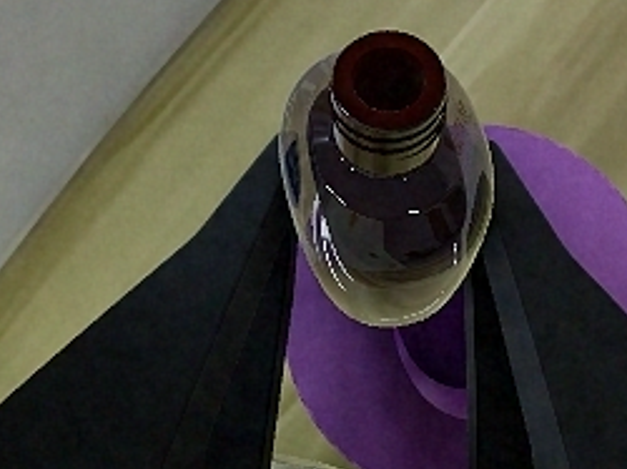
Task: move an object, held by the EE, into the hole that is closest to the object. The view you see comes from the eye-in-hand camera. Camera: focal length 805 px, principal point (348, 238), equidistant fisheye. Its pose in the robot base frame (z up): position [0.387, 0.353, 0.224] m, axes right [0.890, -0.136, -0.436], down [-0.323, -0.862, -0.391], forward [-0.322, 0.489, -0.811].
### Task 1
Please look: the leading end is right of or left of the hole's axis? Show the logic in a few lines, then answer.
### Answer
Leading end at (382, 234), hole at (476, 319)
Gap along the axis ≈ 7.0 mm
Pushed straight in, it lands at (383, 234)
Its miss has a component of 93.9 px left
Scale that way ≈ 5.77 px/mm
Offset = 93.9 / 5.77 = 16.3 mm
Final answer: left

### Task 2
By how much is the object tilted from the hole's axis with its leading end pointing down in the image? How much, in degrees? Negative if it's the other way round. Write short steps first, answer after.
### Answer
Leading end at (382, 234)
50 mm back along its center line: (388, 88)
If it were straight, that would be at (372, 229)
The difference has a component of 143.9 px up in the image
At about 9.56 px/mm, that's 143.9 / 9.56 = 15.1 mm
Its tail end leans asin(15.1 / 50) = 18° that way, so its leading end points down in the image
Final answer: +18

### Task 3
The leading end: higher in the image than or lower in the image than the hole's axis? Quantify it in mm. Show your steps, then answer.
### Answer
Leading end at (382, 234), hole at (476, 319)
Gap along the axis ≈ 7.0 mm
Pushed straight in, it lands at (383, 234)
Its miss has a component of 84.5 px up in the image
Scale that way ≈ 5.78 px/mm
Offset = 84.5 / 5.78 = 14.6 mm
Final answer: 14.6 mm higher

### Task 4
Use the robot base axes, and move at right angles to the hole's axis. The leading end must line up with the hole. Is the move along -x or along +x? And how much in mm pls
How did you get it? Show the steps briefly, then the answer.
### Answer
Move right ≈ 16.3 mm, along [0.91, -0.17, -0.38]
Move down in the image ≈ 14.6 mm, along [-0.32, -0.86, -0.39]
x: 16.3 × 0.91 + 14.6 × -0.32 = 10.2 mm
Final answer: 10.2 mm +x

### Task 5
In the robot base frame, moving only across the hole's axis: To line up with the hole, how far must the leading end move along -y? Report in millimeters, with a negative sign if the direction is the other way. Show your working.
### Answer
Move right ≈ 16.3 mm, along [0.91, -0.17, -0.38]
Move down in the image ≈ 14.6 mm, along [-0.32, -0.86, -0.39]
y: 16.3 × -0.17 + 14.6 × -0.86 = -15.3 mm
Final answer: +15.3

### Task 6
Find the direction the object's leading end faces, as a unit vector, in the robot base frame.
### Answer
[-0.38, 0.20, -0.90]

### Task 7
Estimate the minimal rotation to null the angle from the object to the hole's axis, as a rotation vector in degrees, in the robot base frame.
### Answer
[15, -5, -7]

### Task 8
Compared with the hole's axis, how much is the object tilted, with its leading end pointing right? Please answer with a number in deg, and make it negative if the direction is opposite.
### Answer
-2

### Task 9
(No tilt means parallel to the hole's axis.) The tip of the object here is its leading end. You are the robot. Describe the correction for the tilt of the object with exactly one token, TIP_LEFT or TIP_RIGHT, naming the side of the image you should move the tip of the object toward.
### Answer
TIP_RIGHT

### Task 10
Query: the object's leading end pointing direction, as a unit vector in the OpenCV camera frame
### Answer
[0.03, 0.31, 0.95]
